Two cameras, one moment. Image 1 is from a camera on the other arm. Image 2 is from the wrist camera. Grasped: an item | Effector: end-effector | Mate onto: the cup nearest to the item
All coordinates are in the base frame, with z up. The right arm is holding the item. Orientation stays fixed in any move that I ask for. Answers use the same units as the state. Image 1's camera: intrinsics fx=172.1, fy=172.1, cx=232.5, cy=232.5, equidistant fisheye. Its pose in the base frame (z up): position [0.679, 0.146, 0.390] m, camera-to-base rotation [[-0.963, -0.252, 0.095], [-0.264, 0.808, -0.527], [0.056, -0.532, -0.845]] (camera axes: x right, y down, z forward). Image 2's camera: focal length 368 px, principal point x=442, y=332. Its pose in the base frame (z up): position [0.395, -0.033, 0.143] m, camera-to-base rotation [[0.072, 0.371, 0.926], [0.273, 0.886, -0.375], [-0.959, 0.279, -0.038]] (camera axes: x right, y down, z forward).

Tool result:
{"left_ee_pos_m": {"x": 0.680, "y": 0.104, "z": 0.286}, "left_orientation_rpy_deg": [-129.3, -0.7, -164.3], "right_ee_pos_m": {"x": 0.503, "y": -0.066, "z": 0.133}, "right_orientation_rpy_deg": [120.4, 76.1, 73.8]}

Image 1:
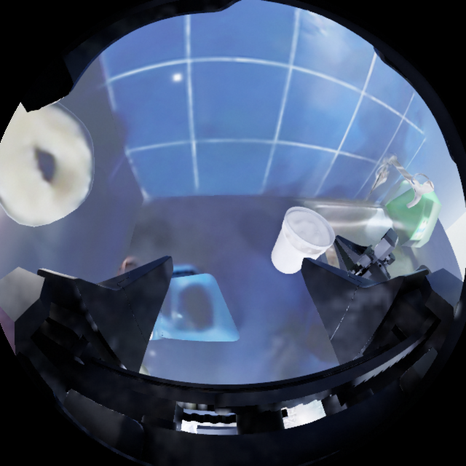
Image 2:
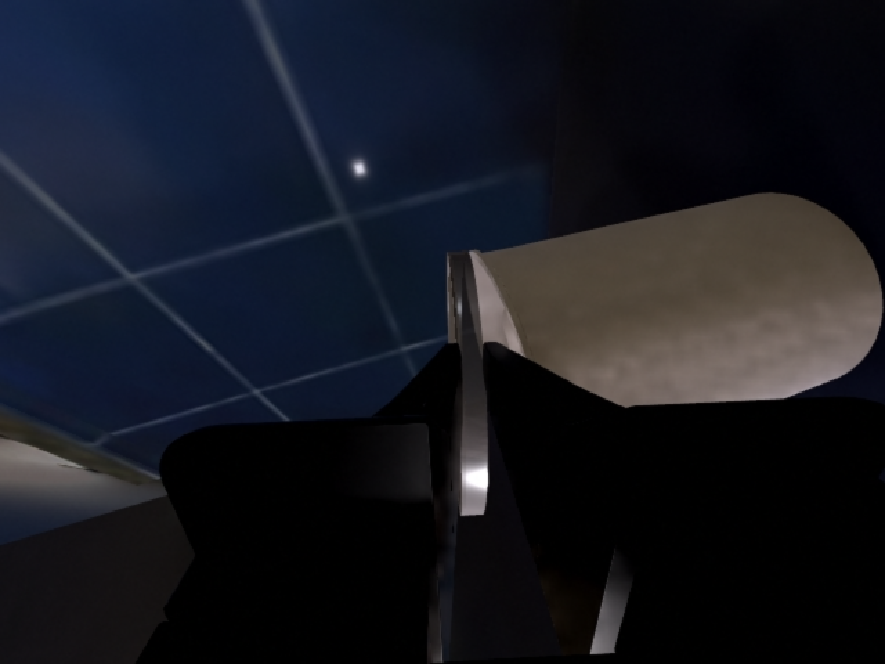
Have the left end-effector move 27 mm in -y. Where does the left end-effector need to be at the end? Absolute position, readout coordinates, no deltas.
{"x": 0.680, "y": 0.077, "z": 0.286}
